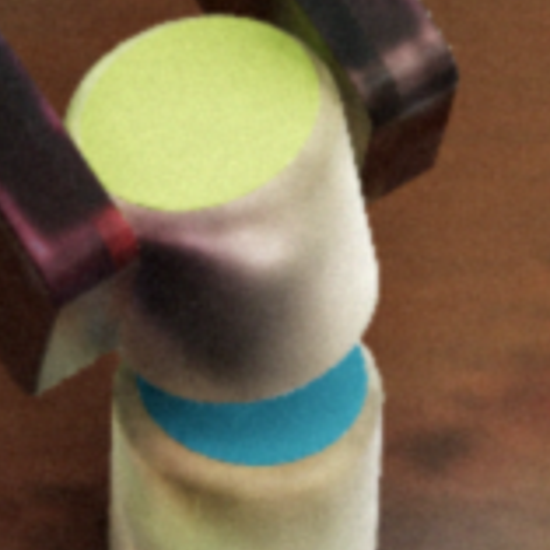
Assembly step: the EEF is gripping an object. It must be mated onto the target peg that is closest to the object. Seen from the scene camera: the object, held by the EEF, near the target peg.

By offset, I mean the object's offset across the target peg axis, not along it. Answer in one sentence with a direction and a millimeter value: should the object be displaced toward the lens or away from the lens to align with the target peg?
It should be displaced 2 mm toward the lens.

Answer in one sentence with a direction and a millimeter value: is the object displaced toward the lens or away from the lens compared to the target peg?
It is displaced 2 mm away from the lens.

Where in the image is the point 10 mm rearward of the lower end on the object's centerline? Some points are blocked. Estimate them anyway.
(220, 206)

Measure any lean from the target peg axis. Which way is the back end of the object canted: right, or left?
It's canted left.

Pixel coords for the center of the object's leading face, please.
(243, 302)

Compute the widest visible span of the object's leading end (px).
276

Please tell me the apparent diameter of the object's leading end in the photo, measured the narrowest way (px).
210

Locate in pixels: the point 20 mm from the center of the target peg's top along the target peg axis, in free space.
(254, 186)

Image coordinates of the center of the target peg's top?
(248, 384)

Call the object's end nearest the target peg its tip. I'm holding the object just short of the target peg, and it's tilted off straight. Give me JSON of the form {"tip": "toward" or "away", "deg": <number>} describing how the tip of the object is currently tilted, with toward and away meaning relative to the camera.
{"tip": "away", "deg": 2}

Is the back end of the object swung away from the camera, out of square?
No

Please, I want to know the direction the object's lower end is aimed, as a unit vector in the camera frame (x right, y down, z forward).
[0.14, 0.58, 0.80]

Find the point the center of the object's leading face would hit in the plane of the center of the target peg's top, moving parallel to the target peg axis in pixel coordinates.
(241, 366)
